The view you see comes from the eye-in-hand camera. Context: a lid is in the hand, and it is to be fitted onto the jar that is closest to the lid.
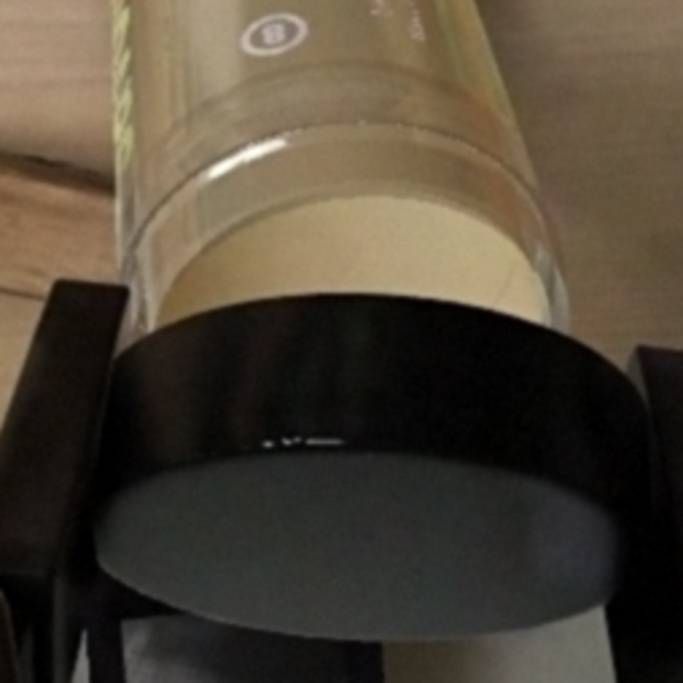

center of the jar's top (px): (353,355)
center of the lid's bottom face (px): (373,427)
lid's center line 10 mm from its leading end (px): (368,529)
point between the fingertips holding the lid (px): (372,376)
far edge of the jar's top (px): (378,494)
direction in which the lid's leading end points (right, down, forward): [0.03, -0.88, 0.47]
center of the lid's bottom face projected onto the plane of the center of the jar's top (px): (352,317)
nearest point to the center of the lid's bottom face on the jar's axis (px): (373,465)

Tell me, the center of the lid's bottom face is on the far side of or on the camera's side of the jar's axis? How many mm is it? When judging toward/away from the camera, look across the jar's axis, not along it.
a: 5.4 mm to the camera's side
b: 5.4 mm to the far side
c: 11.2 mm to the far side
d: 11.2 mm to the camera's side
a

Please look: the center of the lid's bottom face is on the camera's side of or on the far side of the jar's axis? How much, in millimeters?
camera's side, 5.4 mm

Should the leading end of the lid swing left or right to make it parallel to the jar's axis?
left

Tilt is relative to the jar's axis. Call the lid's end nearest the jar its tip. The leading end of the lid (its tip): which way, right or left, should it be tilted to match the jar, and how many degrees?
Left, 12°

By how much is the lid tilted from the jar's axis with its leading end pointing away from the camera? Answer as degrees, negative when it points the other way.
-16
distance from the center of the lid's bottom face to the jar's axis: 5.4 mm
